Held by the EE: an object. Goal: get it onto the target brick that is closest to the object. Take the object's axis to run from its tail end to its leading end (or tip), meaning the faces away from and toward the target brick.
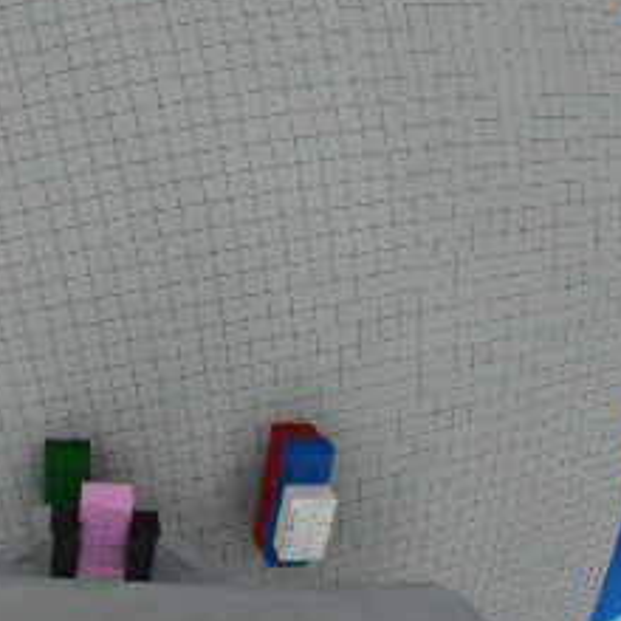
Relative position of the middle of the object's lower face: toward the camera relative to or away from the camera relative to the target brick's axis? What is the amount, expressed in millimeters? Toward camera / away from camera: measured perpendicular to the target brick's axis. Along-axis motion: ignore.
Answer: away, 1.3 mm
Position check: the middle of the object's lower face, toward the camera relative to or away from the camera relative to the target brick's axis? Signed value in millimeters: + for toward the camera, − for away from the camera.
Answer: -1.3
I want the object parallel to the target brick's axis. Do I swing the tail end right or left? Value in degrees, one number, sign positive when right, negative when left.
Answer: 0
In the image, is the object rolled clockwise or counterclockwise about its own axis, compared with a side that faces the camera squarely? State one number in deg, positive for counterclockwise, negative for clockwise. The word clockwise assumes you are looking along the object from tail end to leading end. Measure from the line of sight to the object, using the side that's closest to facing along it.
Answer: -6
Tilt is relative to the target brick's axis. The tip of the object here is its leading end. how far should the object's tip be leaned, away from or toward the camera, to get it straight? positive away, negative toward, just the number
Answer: +8°
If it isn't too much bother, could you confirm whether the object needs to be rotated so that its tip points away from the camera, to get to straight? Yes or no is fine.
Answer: Yes
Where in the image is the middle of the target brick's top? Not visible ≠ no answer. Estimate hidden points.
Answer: (65, 495)
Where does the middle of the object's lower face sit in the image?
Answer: (102, 520)
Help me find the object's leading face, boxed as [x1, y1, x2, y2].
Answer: [74, 481, 132, 555]
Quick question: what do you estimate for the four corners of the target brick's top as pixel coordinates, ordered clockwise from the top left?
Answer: (45, 457), (87, 458), (84, 531), (45, 529)
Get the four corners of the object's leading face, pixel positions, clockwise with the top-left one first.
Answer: (82, 481), (132, 485), (120, 555), (74, 552)
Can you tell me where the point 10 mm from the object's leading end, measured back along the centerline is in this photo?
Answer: (102, 542)
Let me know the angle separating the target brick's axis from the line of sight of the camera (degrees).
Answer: 32 degrees
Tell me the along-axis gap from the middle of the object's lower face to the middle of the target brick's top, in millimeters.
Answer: 12.9 mm
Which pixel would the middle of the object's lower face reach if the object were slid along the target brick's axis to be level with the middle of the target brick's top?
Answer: (102, 499)
